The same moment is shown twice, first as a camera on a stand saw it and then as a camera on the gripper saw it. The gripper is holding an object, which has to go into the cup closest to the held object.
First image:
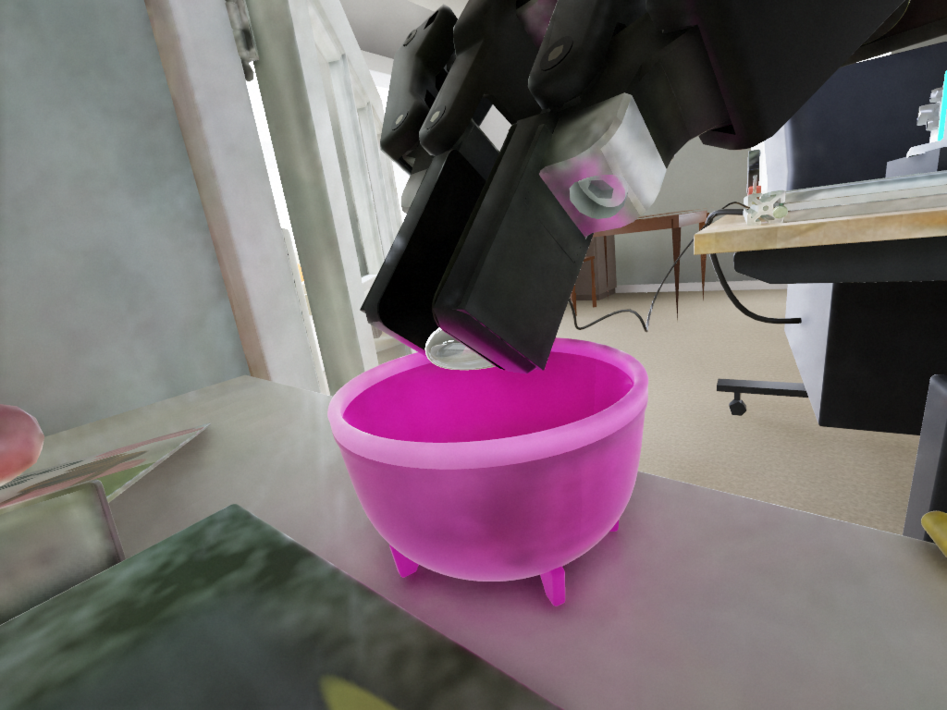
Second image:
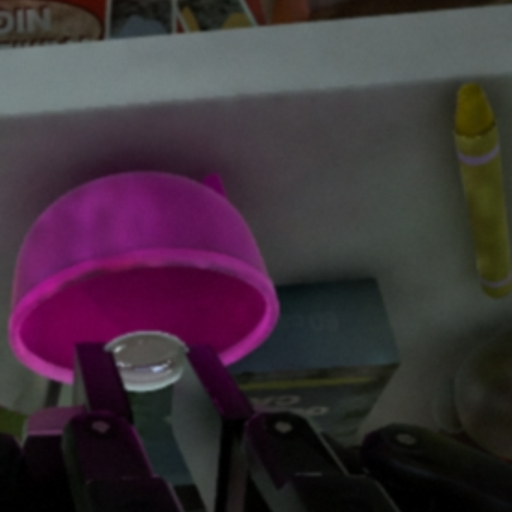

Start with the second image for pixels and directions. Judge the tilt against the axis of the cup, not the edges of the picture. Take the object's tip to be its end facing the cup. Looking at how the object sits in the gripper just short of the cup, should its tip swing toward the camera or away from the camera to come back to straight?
Its tip should swing 3° toward the camera.

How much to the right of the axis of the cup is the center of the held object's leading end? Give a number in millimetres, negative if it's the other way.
-0.5

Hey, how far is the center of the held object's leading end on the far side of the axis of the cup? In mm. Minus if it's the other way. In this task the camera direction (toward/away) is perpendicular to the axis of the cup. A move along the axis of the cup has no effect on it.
0.5

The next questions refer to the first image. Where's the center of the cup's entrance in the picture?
[484, 375]

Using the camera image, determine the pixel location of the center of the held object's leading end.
[478, 360]

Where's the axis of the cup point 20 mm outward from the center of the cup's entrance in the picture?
[470, 271]

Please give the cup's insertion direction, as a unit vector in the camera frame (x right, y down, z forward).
[0.13, 0.96, 0.26]

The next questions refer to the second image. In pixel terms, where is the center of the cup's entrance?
[142, 334]

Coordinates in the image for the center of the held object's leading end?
[142, 348]

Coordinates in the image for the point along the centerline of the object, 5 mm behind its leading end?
[144, 368]

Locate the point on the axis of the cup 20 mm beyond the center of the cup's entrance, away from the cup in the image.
[152, 419]

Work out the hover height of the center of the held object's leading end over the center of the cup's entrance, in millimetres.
3.3 mm

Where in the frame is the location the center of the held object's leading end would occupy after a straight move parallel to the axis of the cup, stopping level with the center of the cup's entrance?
[140, 335]

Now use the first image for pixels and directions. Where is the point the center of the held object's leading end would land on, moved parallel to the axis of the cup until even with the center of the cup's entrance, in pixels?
[480, 376]

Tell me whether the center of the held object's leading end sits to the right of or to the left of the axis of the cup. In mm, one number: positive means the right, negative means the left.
-0.7

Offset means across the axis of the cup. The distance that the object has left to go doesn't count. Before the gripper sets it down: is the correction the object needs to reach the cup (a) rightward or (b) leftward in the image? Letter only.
a
